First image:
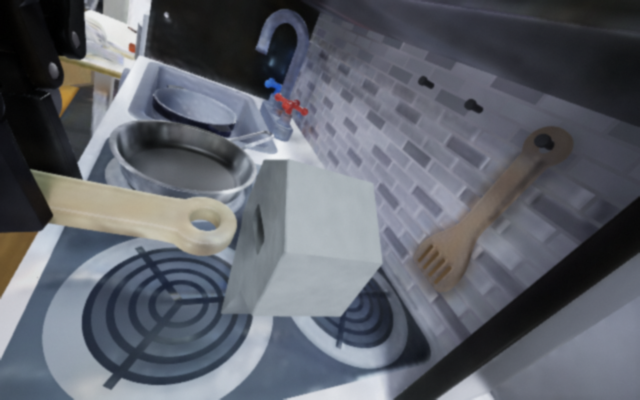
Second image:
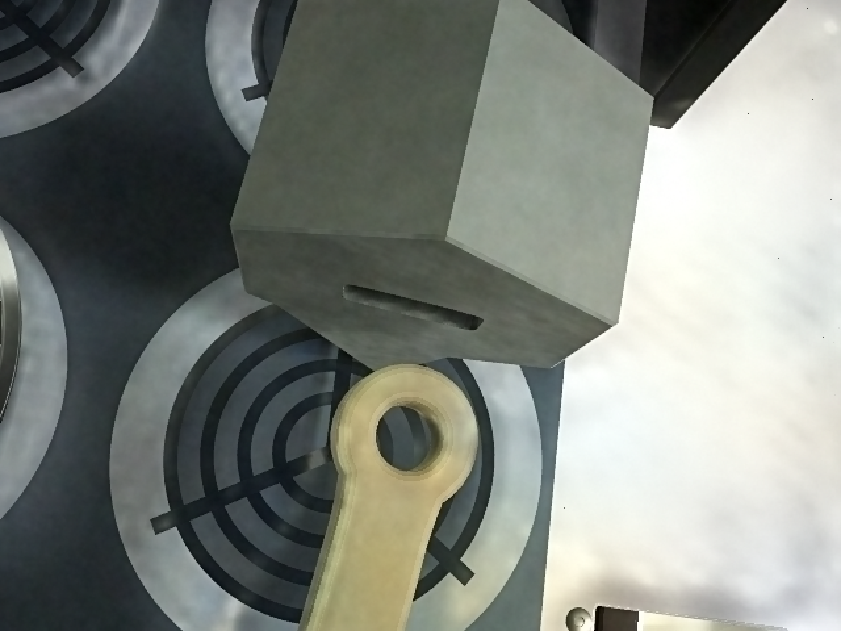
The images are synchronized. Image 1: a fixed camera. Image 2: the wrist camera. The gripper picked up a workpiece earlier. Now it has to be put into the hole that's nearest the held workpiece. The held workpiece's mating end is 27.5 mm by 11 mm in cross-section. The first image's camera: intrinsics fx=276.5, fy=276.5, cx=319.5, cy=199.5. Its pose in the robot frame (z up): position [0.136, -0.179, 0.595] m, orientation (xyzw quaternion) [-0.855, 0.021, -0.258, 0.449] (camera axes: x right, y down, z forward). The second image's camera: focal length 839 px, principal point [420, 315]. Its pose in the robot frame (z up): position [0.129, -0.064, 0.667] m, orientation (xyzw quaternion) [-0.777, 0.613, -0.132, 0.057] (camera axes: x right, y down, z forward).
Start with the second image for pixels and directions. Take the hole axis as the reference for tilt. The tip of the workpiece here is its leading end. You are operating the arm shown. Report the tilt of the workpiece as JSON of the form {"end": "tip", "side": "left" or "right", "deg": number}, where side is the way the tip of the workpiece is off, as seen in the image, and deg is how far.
{"end": "tip", "side": "right", "deg": 3.8}

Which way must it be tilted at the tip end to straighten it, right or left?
left

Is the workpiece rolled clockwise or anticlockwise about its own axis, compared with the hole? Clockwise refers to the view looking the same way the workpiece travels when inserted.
Clockwise

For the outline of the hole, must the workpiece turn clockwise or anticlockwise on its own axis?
Anticlockwise

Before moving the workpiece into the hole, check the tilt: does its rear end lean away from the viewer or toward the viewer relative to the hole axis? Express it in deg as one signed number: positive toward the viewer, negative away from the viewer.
-1.1

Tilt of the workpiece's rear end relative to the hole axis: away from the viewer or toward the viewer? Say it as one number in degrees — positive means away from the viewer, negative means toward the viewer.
1.1

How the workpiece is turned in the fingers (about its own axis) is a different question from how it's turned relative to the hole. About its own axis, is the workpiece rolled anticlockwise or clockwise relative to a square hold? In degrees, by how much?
6.4° clockwise

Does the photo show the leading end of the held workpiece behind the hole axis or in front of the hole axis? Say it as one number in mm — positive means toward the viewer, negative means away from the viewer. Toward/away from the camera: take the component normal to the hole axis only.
-0.1
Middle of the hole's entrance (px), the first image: [258, 227]
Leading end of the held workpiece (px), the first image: [235, 230]
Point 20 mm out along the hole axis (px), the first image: [216, 221]
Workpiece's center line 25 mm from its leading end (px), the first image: [176, 221]
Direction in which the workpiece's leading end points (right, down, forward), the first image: [0.89, 0.22, 0.40]
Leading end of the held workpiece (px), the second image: [424, 369]
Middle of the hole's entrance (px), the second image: [411, 308]
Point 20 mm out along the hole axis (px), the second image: [389, 404]
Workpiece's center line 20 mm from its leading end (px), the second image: [395, 468]
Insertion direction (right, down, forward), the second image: [0.21, -0.94, 0.28]
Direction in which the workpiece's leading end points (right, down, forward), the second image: [0.28, -0.93, 0.26]
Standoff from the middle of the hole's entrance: 11.7 mm
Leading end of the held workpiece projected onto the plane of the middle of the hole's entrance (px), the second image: [436, 313]
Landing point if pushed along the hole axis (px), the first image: [259, 234]

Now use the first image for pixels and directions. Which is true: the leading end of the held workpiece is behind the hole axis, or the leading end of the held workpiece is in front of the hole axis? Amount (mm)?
4.1 mm in front

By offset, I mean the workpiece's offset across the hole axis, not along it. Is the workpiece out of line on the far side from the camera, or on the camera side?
On the camera side, 4.1 mm.
